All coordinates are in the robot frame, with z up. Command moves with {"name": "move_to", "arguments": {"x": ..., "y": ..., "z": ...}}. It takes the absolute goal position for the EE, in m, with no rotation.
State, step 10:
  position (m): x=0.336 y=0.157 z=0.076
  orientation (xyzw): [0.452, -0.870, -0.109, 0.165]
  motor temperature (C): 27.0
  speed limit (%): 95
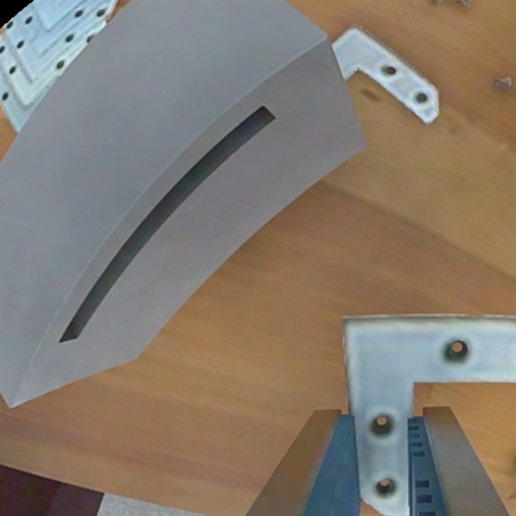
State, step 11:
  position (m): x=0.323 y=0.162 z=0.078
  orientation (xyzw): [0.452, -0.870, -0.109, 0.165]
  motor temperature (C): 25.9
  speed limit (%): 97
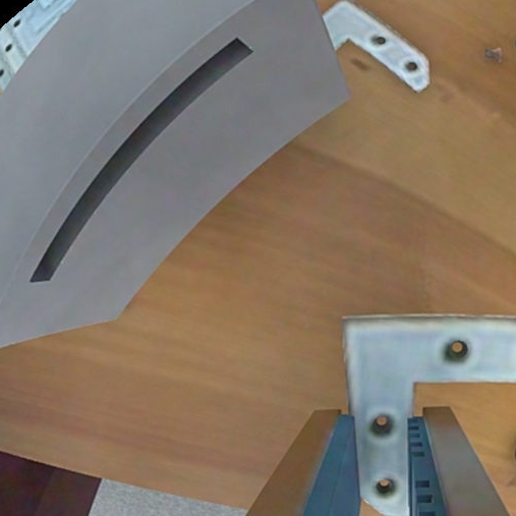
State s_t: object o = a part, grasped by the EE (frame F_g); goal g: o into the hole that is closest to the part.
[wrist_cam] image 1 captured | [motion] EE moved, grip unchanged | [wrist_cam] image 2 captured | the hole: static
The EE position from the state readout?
x=0.323 y=0.162 z=0.078
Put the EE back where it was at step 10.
{"name": "move_to", "arguments": {"x": 0.336, "y": 0.157, "z": 0.076}}
